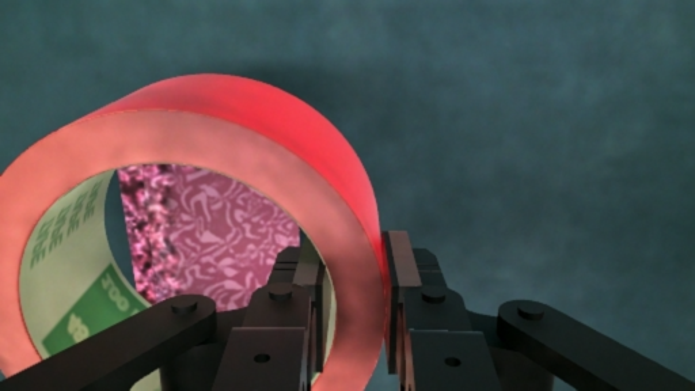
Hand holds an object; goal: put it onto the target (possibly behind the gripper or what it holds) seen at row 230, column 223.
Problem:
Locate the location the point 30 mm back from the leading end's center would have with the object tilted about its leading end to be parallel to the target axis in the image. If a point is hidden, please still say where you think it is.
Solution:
(196,272)

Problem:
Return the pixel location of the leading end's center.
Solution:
(222,231)

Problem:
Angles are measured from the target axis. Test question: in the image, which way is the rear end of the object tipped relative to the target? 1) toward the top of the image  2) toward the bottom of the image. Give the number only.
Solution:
2

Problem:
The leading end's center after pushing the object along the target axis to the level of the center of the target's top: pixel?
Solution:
(241,201)

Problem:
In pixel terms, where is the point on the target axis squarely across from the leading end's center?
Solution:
(202,263)

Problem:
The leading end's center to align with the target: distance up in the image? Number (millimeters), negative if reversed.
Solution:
-11.5
